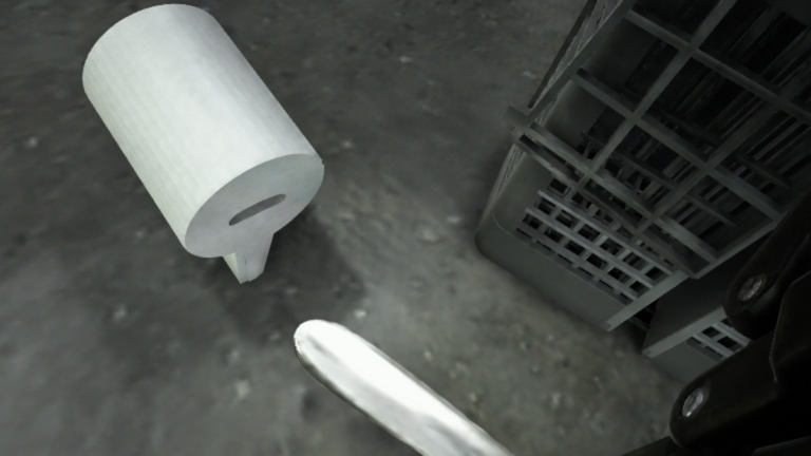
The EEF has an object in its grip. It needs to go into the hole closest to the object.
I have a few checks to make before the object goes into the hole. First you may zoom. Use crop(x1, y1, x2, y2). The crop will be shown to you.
crop(170, 16, 610, 456)
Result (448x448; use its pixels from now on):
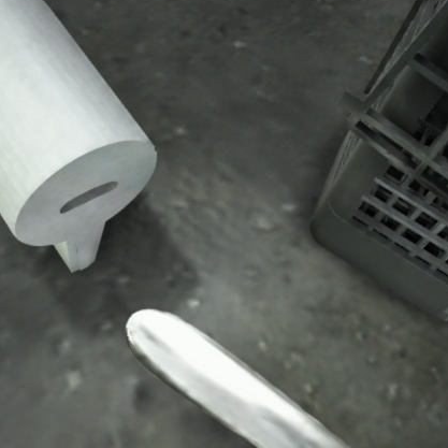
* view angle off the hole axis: 65°
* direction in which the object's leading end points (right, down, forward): [-0.82, -0.57, 0.09]
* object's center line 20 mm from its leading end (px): (214, 379)
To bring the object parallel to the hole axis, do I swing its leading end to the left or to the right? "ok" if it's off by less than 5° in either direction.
right
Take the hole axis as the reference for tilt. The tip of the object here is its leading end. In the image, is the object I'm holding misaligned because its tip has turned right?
No
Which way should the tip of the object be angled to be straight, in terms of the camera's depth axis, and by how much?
Away from the camera, 6°
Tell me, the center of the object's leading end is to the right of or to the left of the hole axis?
left
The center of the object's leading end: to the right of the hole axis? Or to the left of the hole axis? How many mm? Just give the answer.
7.2 mm left
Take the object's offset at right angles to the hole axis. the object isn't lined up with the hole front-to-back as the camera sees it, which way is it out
forward, toward the camera
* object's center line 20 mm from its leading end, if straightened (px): (188, 405)
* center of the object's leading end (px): (130, 318)
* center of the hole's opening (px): (89, 195)
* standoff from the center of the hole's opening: 28.7 mm
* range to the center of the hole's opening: 14.0 cm
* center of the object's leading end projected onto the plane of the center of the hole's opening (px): (54, 205)
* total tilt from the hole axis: 20°
